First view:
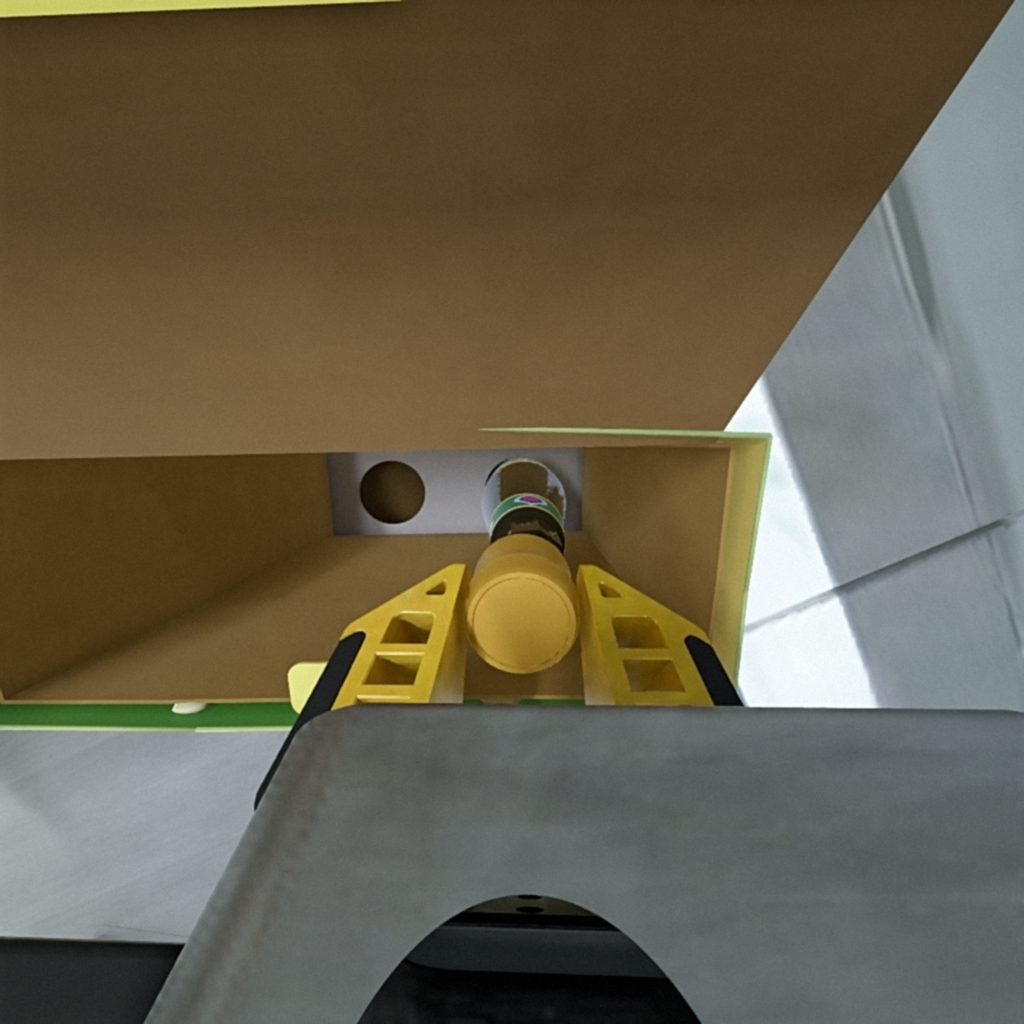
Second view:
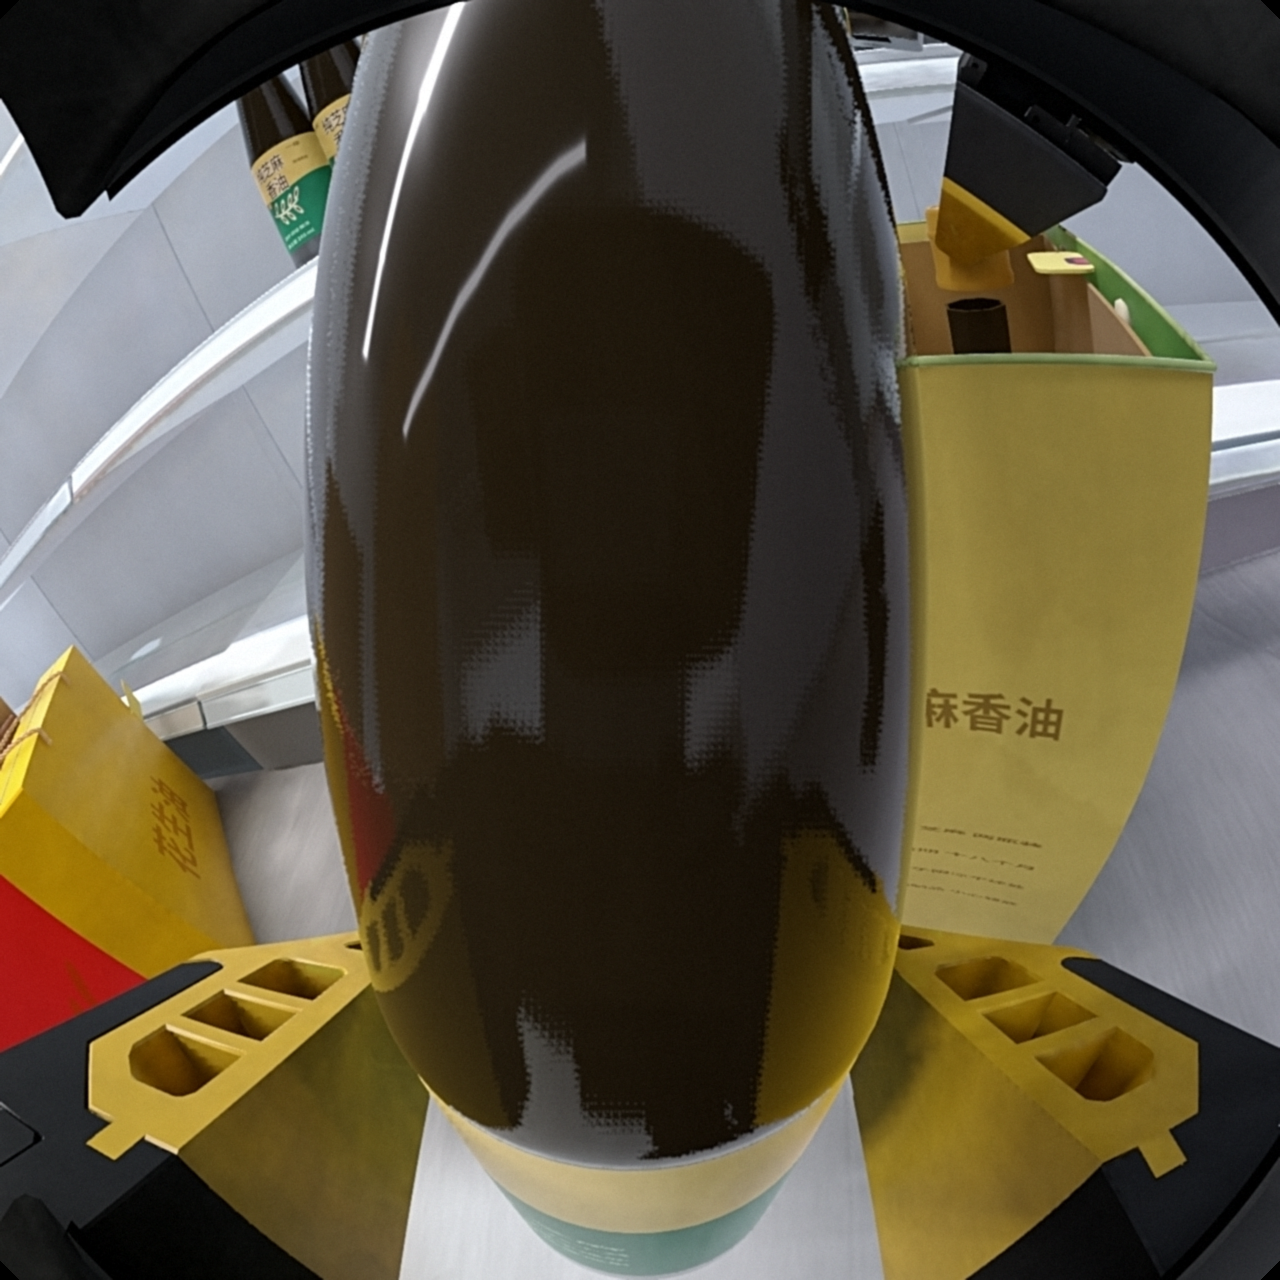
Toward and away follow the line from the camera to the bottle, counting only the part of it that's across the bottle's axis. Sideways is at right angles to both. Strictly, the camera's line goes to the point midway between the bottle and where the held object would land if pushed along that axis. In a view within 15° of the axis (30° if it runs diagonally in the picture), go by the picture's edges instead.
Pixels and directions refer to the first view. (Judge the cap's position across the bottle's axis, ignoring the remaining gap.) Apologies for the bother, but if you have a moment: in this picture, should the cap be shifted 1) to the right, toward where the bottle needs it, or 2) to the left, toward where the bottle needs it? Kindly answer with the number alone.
1

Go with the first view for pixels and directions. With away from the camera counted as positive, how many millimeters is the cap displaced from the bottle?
2.1 mm

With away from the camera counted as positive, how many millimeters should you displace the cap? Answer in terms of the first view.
-2.1 mm
